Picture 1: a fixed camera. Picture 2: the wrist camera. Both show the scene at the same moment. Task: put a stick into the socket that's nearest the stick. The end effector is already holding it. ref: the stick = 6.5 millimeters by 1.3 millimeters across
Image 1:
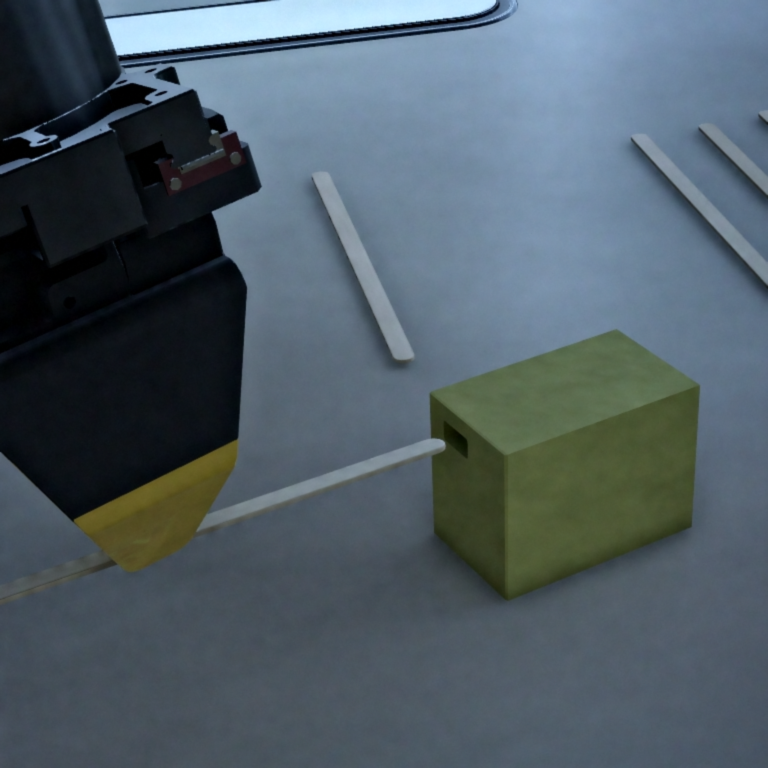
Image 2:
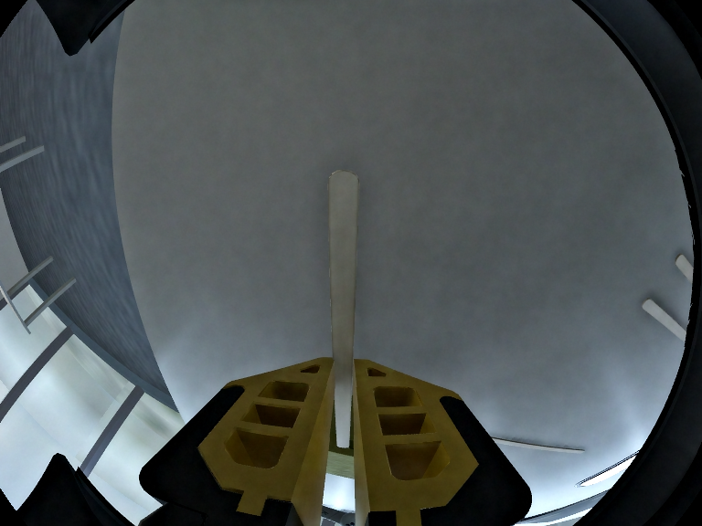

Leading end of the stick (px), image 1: [443, 442]
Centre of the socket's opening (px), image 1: [455, 439]
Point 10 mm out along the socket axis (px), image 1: [419, 452]
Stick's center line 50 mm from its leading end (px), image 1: [246, 510]
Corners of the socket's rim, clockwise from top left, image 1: [443, 419], [467, 439], [467, 459], [443, 439]
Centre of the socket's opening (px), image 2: [355, 445]
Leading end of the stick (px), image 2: [343, 446]
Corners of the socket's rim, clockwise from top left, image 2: [347, 439], [366, 443], [364, 451], [345, 447]
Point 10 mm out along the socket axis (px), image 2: [356, 439]
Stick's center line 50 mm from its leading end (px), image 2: [342, 405]
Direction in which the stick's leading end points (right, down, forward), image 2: [-0.02, 0.83, 0.55]
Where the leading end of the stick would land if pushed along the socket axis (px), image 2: [343, 450]
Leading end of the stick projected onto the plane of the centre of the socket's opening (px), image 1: [469, 433]
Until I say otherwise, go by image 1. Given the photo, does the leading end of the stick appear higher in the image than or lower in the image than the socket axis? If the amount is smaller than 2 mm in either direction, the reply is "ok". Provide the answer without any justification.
ok
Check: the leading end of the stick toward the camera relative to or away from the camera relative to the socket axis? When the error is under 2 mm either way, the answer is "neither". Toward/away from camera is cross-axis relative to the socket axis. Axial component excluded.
Toward
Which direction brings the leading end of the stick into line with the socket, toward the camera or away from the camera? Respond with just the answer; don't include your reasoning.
Away
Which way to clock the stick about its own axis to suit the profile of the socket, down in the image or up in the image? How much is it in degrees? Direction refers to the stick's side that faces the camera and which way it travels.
Down, 9.3 degrees
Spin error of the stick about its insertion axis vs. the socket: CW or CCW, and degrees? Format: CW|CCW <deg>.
CCW 9.3
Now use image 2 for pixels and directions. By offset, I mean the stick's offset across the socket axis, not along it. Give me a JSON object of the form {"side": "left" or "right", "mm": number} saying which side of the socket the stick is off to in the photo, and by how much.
{"side": "left", "mm": 7}
